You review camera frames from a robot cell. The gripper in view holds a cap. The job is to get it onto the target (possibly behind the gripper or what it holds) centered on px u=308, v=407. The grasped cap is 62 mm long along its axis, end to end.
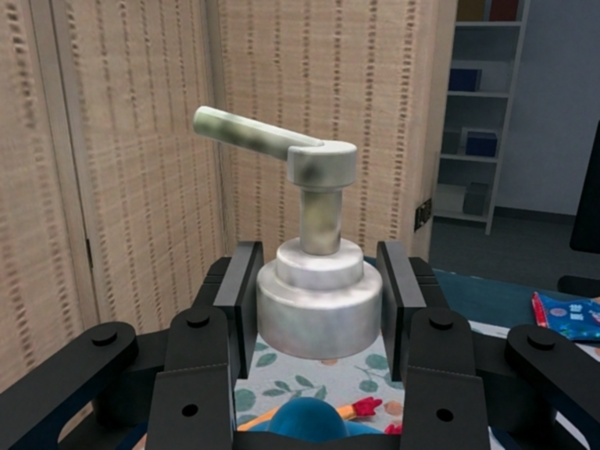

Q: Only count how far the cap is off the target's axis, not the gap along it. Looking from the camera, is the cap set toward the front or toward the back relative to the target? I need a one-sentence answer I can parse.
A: It is set toward the front.

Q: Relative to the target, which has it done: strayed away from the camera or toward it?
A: toward

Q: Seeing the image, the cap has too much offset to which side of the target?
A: The right

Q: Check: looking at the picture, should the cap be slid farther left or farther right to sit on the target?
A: Farther left

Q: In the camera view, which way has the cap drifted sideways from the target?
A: To the right
